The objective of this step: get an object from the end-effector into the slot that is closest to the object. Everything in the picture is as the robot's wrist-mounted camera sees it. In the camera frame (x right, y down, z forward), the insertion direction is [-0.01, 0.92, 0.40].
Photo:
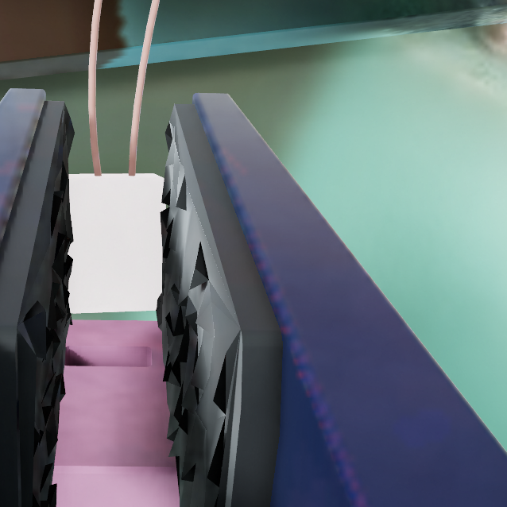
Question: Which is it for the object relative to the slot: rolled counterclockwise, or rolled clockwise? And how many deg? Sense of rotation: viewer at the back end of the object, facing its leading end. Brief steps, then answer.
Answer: Across its leading end, its midline runs from (64, 309) to (159, 306)
Matched to the slot, that would run from (64, 306) to (160, 308)
So it's rolled about 12° counterclockwise
Final answer: 12 degrees counterclockwise

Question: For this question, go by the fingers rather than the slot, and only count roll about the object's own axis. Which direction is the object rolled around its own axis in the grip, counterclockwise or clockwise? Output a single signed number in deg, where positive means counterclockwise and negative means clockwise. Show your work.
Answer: Across its leading end, its midline runs from (64, 309) to (159, 306)
Square in the fingers, that would run from (64, 307) to (160, 308)
So it's rolled about 10° counterclockwise
Final answer: +10

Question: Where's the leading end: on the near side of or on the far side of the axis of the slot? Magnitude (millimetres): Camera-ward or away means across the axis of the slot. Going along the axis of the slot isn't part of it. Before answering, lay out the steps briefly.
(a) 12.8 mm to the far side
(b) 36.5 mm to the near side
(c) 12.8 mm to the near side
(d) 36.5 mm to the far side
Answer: Leading end at (112, 307), slot at (107, 356)
Gap along the axis ≈ 13.1 mm
Pushed straight in, it lands at (112, 409)
Its miss has a component of 53.5 px to the near side
Scale that way ≈ 4.18 px/mm
Offset = 53.5 / 4.18 = 12.8 mm
Final answer: c

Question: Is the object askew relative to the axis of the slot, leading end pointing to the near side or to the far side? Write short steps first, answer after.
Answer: If it were straight, the object would be seen about 64° from end-on
It's seen about 75° from end-on
Its back end leans 75 - 64 = 11° to the far side, so its leading end points to the near side
Final answer: Near side

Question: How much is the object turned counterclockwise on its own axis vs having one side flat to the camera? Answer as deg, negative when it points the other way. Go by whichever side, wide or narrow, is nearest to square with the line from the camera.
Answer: +11
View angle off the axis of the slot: 61 degrees
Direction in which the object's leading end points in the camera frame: [-0.02, 0.97, 0.22]
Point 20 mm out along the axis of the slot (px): (107, 210)
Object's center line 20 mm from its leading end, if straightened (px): (113, 129)
